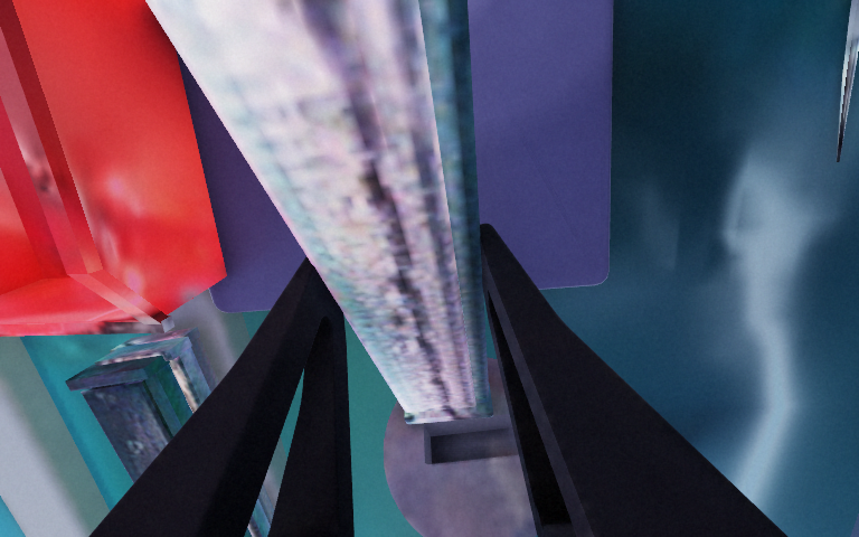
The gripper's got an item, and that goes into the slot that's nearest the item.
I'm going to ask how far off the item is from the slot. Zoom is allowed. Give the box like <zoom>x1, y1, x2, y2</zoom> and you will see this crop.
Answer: <zoom>160, 107, 590, 537</zoom>
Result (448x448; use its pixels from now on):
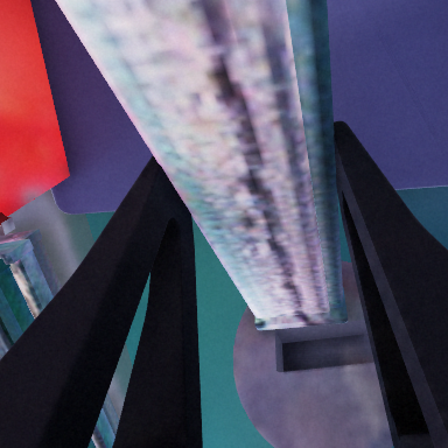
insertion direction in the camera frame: [0.18, 0.67, 0.72]
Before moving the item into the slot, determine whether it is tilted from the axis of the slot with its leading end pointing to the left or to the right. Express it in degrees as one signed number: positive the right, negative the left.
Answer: -0.9
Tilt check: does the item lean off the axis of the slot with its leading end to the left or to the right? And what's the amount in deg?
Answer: left, 0.9 degrees
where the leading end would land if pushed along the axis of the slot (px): (301, 311)
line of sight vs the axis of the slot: 17.1 degrees
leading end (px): (301, 310)
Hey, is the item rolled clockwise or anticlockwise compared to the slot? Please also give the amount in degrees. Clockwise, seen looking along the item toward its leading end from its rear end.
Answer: clockwise, 1.2 degrees
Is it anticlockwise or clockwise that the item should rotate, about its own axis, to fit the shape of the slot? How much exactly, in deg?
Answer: anticlockwise, 1.2 degrees
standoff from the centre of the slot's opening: 1.2 mm
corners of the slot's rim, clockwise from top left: (274, 330), (371, 319), (380, 361), (276, 372)
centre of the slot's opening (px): (325, 345)
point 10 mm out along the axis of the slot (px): (322, 337)
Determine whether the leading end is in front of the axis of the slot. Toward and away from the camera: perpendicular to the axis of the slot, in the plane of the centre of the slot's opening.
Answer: no
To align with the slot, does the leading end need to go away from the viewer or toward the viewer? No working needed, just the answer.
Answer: toward
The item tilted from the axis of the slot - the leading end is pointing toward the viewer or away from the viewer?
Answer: away
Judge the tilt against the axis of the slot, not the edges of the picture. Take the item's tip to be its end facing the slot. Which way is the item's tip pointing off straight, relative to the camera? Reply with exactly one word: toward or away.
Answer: away
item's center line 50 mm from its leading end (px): (285, 262)
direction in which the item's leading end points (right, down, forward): [0.15, 0.63, 0.76]
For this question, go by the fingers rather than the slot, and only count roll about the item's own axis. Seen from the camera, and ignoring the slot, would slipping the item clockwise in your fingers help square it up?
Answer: No
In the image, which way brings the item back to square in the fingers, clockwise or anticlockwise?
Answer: anticlockwise
